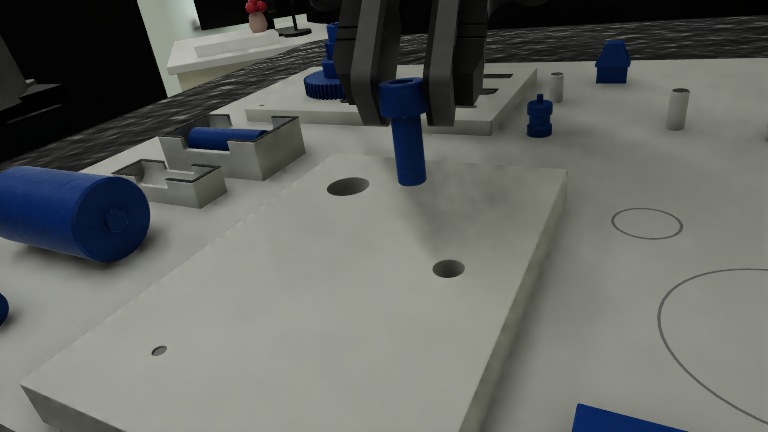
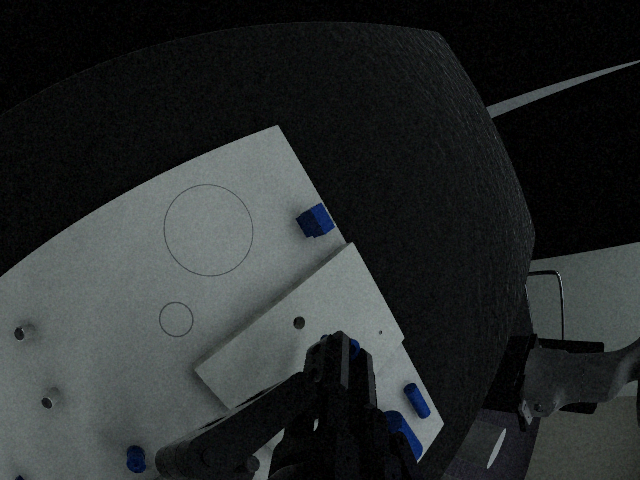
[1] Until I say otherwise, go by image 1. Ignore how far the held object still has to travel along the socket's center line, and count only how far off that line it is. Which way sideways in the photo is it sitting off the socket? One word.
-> left
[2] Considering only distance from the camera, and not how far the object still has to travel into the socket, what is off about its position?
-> It is too far from the camera
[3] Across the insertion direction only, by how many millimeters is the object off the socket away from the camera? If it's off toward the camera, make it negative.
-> +6 mm
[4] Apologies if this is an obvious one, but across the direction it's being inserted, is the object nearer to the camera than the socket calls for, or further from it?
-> further
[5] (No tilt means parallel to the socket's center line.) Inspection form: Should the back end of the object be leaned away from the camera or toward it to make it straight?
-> The back end should be leaned 5° toward the camera.
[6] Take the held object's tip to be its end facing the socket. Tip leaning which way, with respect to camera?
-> Toward the camera.
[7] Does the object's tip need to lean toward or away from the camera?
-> It needs to lean away from the camera.
